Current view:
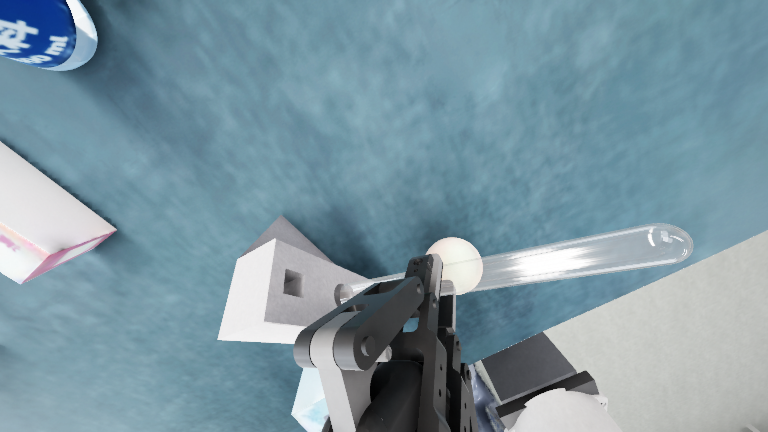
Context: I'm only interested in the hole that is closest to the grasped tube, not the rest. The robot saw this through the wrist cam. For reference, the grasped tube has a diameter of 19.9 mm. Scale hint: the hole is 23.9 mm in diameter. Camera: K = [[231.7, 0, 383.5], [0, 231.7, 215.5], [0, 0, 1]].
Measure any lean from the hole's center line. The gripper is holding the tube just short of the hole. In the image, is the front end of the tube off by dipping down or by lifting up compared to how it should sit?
up

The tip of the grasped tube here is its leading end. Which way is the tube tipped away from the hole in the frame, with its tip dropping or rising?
rising

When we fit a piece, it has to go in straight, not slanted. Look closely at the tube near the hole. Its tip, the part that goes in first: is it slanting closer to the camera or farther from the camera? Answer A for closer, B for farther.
B
